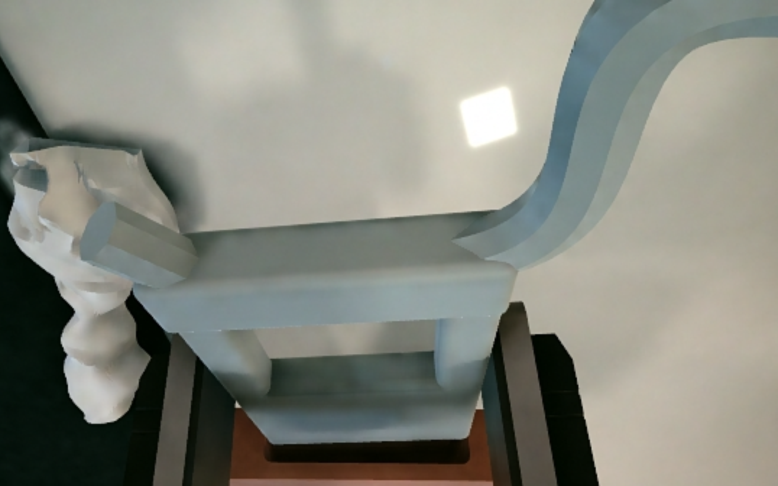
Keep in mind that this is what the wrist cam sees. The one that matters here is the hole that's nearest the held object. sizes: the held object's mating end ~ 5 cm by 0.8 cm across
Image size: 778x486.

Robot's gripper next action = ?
Tilt the held object's rear end 6° to the right and 8° further from the camera, pivoting on its leading end. Shift the held object 2 mm nearer to the camera. Then slide it straight in.
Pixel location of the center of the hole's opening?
(366, 442)
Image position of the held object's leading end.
(367, 427)
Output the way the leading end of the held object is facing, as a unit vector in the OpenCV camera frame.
[0.14, 0.45, 0.88]
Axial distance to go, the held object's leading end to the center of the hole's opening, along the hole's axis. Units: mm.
6 mm
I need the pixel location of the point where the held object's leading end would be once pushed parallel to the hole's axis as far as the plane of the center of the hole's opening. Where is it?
(365, 435)
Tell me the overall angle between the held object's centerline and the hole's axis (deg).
10°
